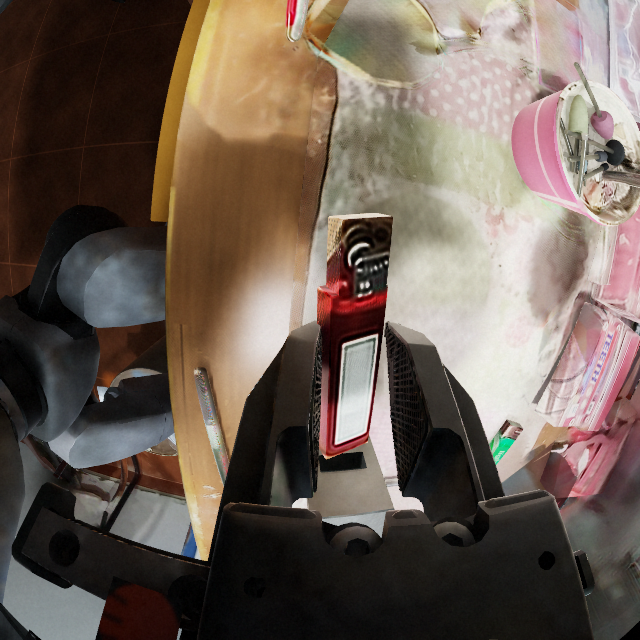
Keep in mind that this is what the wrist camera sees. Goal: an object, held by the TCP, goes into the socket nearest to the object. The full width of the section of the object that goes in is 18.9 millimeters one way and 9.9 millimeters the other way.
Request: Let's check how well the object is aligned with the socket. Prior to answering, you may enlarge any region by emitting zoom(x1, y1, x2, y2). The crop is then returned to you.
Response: zoom(160, 240, 430, 510)
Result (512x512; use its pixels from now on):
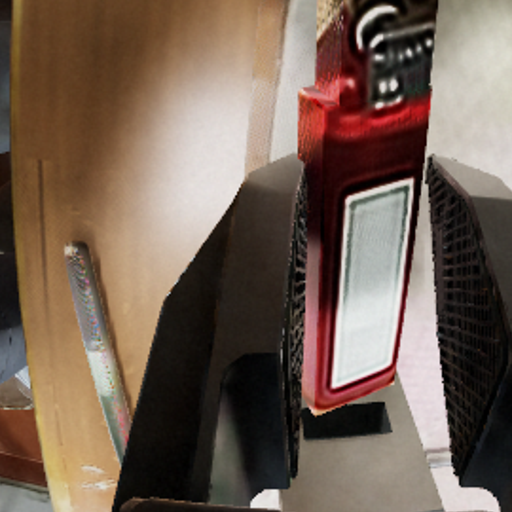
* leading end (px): (345, 387)
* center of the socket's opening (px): (345, 420)
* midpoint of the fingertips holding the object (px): (359, 164)
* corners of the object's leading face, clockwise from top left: (294, 386), (372, 359), (395, 388), (314, 418)
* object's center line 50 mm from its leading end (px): (356, 182)
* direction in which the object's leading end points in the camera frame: [0.00, 0.90, 0.44]
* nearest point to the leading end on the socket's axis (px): (347, 386)
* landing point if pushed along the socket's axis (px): (343, 422)
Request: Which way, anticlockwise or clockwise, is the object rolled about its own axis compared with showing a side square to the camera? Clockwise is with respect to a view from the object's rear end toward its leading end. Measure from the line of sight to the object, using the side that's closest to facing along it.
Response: anticlockwise
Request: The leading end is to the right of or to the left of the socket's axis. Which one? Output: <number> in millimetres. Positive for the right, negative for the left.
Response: -0.5
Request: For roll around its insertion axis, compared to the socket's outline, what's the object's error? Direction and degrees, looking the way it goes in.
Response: Counterclockwise 19.3°
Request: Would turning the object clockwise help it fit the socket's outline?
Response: Yes.
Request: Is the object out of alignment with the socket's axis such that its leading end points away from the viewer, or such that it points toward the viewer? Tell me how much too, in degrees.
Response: away, 5.8°
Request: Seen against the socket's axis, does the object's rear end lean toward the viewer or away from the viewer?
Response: toward
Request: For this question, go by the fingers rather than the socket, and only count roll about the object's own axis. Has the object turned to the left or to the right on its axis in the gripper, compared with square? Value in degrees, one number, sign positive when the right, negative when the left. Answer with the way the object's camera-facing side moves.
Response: 27.3
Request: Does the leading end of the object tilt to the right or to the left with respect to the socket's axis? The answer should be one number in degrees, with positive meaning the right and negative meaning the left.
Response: -0.8
